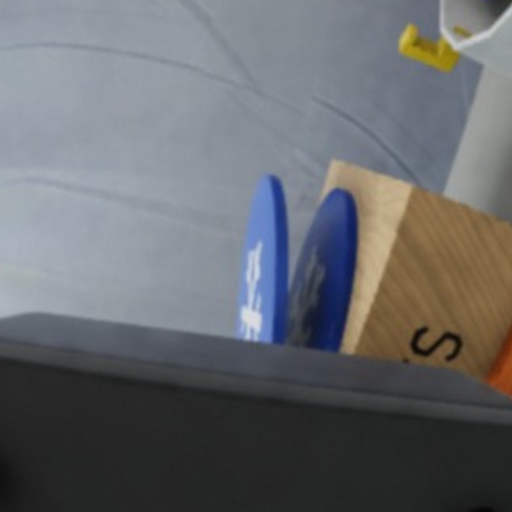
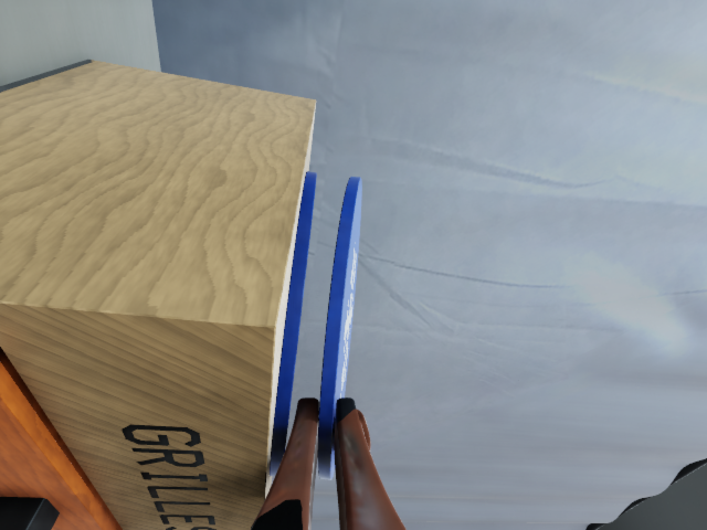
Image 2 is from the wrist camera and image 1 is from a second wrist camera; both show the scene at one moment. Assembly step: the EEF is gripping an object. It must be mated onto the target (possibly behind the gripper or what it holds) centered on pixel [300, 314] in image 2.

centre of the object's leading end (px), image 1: [258, 317]
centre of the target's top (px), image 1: [298, 323]
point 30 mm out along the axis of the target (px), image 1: [243, 310]
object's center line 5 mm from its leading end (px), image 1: [249, 317]
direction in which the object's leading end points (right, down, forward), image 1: [0.98, 0.05, 0.18]
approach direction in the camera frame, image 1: [0.97, 0.22, 0.13]
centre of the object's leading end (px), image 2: [340, 318]
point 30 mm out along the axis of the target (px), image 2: [355, 320]
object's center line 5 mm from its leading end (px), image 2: [349, 319]
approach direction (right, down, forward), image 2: [-0.98, -0.12, -0.14]
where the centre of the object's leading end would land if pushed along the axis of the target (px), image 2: [300, 314]
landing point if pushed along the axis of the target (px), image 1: [297, 327]
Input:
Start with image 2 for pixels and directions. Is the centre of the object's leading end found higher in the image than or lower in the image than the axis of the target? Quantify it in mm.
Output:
0.2 mm higher
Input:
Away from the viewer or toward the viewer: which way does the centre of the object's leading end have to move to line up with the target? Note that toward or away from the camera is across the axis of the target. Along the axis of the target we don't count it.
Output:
away
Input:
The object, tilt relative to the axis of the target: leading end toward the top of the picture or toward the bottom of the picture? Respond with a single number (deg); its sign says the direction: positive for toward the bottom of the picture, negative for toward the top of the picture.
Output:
0.0
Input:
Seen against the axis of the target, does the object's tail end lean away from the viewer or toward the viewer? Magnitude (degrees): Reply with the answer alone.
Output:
10.0° toward
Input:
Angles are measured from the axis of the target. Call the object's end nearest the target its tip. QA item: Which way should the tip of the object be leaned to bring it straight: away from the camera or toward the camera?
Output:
The tip should be leaned 10.0° toward the camera.
